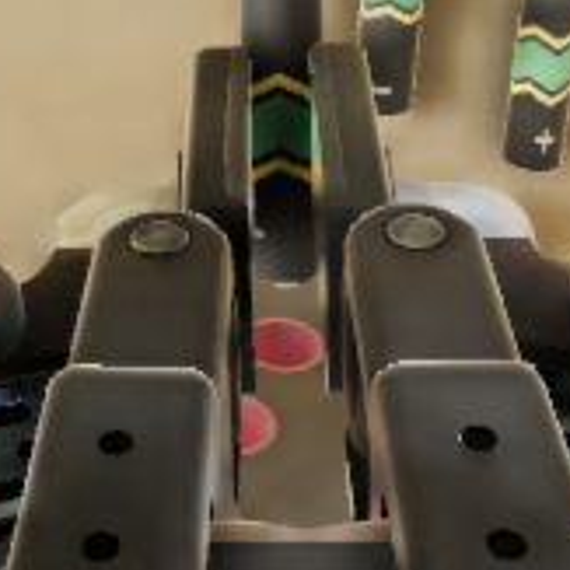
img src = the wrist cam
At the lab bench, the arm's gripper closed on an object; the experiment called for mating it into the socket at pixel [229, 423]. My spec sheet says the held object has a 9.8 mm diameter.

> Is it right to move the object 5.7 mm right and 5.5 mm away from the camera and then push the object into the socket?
Not yet. That move goes the wrong way. Swing the object's tail end 5° right and 10° toward the camera, pivoting on its leading end. Move the object 5.7 mm left and 5.5 mm away from the camera. Then slide it straight in.
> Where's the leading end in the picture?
(286, 281)
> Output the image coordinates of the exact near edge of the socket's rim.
(226, 450)
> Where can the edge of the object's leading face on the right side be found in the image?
(321, 281)
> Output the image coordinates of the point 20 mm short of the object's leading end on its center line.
(282, 121)
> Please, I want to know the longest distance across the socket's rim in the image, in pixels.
81 px
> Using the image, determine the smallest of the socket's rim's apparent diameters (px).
52 px
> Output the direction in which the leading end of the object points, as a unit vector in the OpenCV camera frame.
[0.04, 0.98, 0.21]
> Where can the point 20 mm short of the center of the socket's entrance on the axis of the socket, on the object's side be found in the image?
(238, 293)
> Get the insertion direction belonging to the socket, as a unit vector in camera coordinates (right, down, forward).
[-0.04, 0.92, 0.38]
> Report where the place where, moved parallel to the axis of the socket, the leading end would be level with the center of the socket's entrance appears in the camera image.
(271, 455)
